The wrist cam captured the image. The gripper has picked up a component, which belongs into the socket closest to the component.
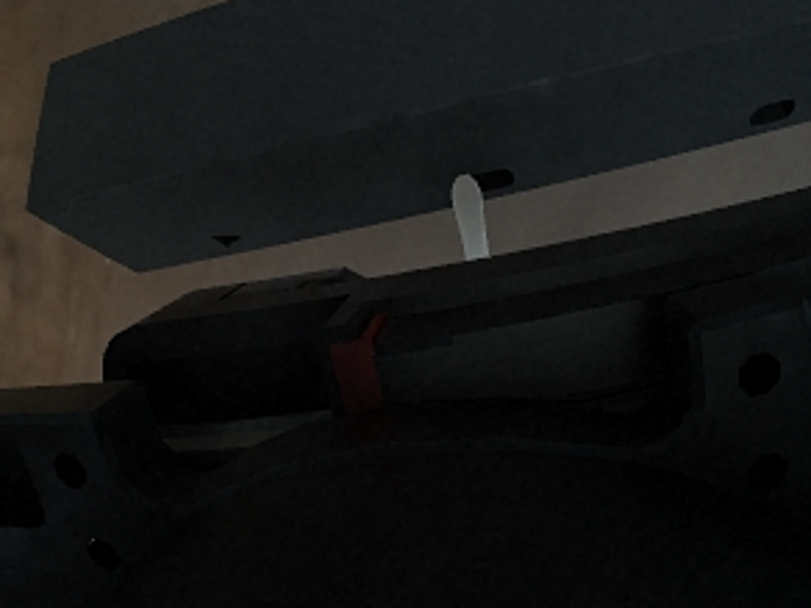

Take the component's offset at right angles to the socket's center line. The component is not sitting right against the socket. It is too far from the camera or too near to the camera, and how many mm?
Too near to the camera, by 11 mm.
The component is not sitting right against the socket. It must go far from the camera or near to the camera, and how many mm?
Far from the camera, by 11 mm.
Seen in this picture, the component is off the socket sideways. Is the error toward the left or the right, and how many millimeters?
Toward the left, 6 mm
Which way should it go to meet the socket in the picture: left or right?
Right
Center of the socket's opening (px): [489, 181]
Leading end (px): [463, 178]
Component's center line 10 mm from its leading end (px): [470, 218]
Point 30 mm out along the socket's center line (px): [512, 304]
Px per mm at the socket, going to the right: 4.3
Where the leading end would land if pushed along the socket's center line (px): [461, 164]
